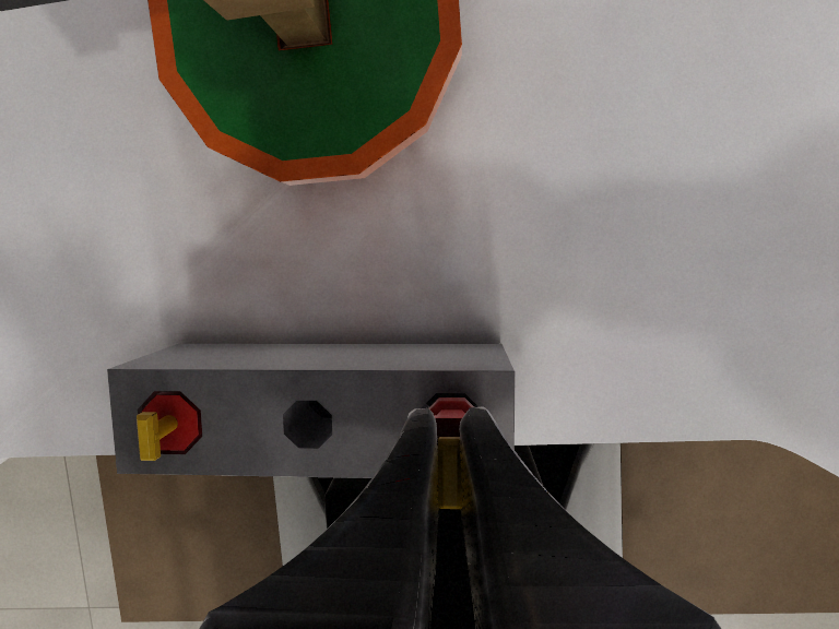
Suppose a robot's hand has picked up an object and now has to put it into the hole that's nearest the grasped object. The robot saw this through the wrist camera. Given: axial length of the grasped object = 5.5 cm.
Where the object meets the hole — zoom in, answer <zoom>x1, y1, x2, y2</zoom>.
<zoom>300, 350, 560, 610</zoom>
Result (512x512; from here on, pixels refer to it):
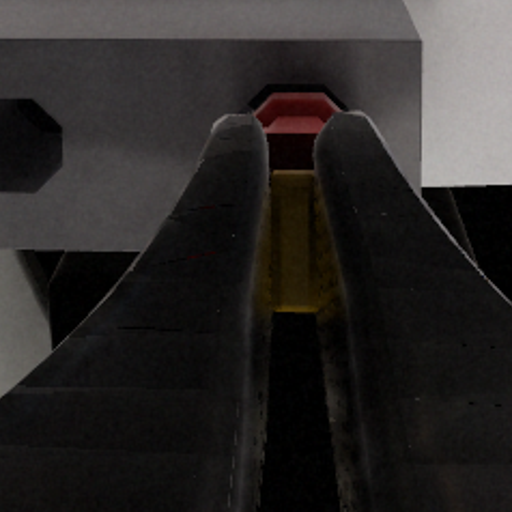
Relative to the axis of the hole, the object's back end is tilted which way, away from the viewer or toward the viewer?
Toward
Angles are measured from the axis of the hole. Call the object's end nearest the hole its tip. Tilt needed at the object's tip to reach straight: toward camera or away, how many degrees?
Toward, 10°
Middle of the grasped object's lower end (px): [299, 152]
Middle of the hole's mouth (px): [295, 149]
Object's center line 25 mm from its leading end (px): [297, 186]
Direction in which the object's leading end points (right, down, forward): [0.07, 0.04, 1.00]
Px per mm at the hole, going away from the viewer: 6.0
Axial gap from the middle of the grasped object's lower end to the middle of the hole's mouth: 3.1 mm
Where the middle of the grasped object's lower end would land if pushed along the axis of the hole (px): [299, 145]
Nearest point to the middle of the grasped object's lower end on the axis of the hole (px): [295, 155]
